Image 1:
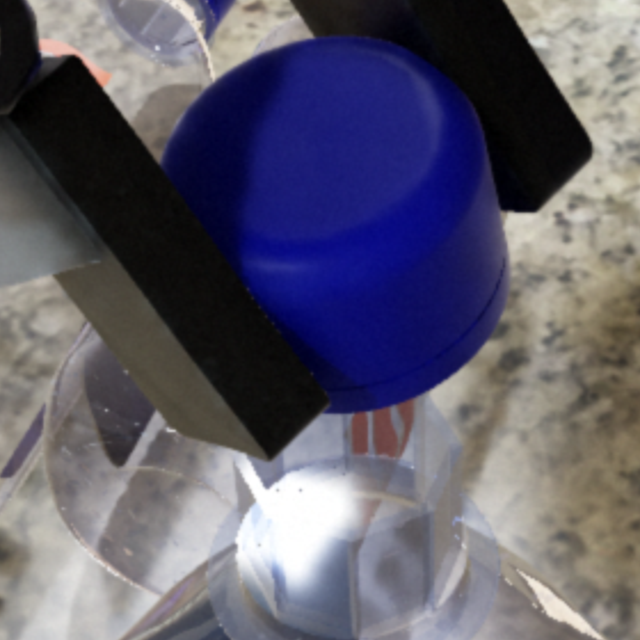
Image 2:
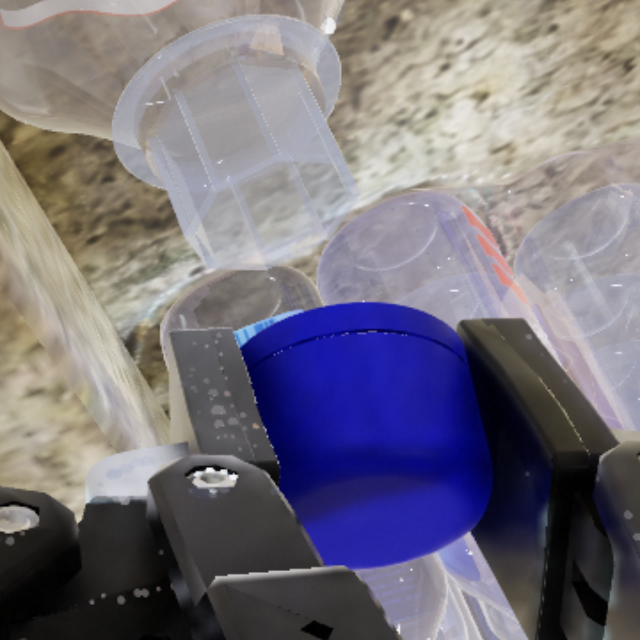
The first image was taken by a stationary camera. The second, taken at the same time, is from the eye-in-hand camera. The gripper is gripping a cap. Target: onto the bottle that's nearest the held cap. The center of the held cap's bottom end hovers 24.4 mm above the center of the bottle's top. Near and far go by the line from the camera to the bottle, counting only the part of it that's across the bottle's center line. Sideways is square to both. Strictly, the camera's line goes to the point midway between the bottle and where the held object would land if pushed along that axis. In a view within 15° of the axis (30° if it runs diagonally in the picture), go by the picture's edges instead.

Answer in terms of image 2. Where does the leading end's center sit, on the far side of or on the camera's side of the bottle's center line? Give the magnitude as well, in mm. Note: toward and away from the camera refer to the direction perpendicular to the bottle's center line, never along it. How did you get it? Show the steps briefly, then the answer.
Image 2: leading end at (342, 373), bottle at (273, 214)
Image 1: leading end at (358, 287), bottle at (347, 451)
Let g be the gap along the axis, d the offset away from image 2's camera, and s the offset to the right in image 2
s ≈ 0.1 mm
In image 2 it looks 21.0 mm out along the axis: 0.81 g + 0.58 d = 21.0
In image 1 it looks 1.8 mm across the axis (right is positive): 0.89 d + 0.46 s = 1.8
Solving: g = 24.5 mm, d = 2.0 mm
Answer: far side, 2.0 mm
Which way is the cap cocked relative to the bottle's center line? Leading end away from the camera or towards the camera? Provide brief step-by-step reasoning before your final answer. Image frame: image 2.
If it were straight, the cap would be seen about 62° from end-on
It's seen about 57° from end-on
Its back end leans 62 - 57 = 5° towards the camera, so its leading end points away from the camera
Answer: away
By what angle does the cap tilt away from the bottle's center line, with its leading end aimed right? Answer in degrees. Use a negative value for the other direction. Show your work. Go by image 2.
Leading end at (342, 373)
20 mm back along its center line: (367, 519)
If it were straight, that would be at (404, 516)
The difference has a component of 34.9 px left
At about 8.97 px/mm, that's 34.9 / 8.97 = 3.9 mm
Its back end leans asin(3.9 / 20) = 11° that way, so its leading end points right
Answer: 11
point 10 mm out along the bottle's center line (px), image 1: (344, 386)
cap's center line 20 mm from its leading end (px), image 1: (312, 146)
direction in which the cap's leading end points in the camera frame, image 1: [0.15, 0.53, 0.84]
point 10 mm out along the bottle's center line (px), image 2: (298, 274)
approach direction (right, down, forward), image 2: [-0.24, -0.80, 0.55]
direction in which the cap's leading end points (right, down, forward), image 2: [-0.02, -0.81, 0.58]
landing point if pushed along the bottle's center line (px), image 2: (277, 222)
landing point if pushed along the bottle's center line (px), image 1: (365, 456)
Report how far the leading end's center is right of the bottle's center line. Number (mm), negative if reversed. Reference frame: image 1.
1.8
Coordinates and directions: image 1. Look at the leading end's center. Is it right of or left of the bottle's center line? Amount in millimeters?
right, 1.8 mm
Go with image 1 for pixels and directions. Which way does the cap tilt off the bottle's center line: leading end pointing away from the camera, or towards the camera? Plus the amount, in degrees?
away, 8°
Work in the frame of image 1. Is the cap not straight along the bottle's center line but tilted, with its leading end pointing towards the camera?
no
